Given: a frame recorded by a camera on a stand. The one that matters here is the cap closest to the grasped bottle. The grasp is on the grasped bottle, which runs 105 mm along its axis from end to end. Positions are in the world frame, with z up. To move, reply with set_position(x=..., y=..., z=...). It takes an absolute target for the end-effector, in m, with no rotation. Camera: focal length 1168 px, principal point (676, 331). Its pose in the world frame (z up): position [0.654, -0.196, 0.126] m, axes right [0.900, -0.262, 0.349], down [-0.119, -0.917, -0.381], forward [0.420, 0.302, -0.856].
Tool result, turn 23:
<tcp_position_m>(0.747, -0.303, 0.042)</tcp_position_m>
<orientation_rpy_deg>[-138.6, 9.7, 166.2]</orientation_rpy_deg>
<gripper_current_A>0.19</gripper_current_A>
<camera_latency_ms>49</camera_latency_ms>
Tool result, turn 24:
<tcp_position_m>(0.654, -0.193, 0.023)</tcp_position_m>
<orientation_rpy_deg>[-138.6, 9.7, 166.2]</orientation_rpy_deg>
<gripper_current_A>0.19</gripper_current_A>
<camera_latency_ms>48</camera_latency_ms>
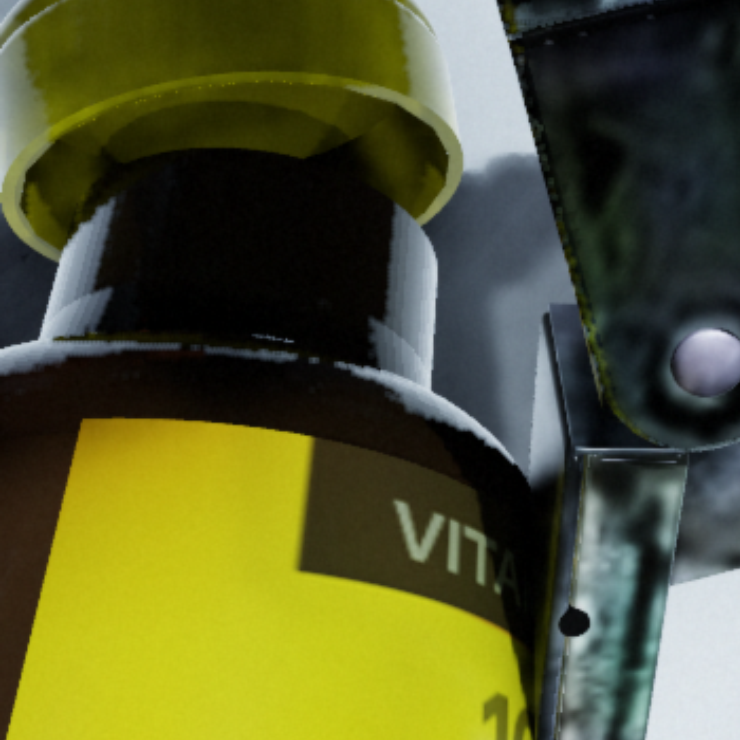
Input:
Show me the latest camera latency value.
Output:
48 ms
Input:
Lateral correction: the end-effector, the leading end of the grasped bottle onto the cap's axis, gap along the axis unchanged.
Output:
set_position(x=0.654, y=-0.193, z=0.021)
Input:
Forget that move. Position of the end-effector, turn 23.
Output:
(0.747, -0.303, 0.042)
